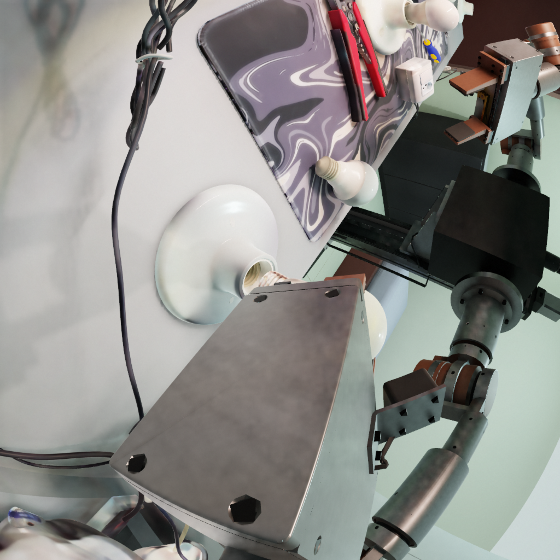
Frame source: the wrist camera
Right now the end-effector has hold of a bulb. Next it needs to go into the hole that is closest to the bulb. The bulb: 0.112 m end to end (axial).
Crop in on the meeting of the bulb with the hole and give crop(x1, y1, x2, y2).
crop(210, 230, 310, 330)
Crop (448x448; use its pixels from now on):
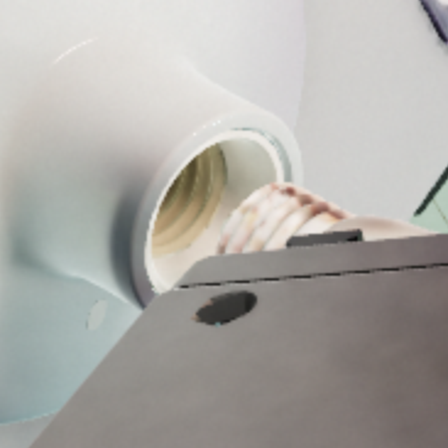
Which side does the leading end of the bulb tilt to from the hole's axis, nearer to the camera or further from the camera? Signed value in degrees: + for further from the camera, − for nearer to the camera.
-1
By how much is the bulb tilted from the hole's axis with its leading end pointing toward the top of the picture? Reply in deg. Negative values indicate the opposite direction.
0
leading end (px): [233, 228]
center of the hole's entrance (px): [222, 222]
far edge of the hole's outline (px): [272, 250]
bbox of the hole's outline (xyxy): [147, 129, 291, 311]
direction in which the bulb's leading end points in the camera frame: [-0.74, -0.40, 0.55]
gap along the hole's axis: 3 mm
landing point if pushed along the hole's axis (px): [223, 222]
